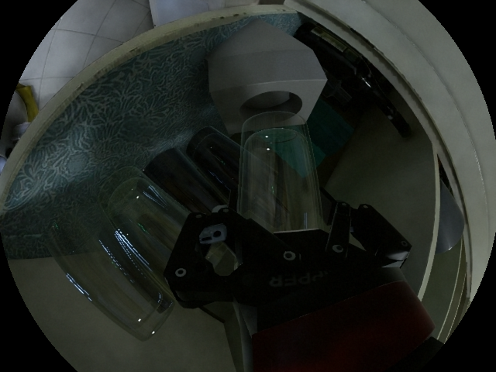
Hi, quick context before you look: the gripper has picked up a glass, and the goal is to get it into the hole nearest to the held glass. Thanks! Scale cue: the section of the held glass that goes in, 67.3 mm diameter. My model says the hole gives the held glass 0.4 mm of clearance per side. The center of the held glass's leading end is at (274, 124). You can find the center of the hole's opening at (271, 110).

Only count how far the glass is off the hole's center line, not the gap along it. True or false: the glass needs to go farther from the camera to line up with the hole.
True

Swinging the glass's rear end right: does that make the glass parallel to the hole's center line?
yes

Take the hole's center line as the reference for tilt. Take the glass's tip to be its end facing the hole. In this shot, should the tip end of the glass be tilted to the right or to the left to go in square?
It should be tilted to the left.

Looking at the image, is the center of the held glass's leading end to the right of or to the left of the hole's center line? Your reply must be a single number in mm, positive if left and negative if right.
0
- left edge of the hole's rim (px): (240, 117)
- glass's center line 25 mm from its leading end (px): (276, 148)
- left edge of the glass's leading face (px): (244, 127)
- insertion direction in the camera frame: [-0.14, -0.98, 0.11]
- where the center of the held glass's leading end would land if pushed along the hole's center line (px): (270, 107)
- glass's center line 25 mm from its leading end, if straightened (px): (279, 147)
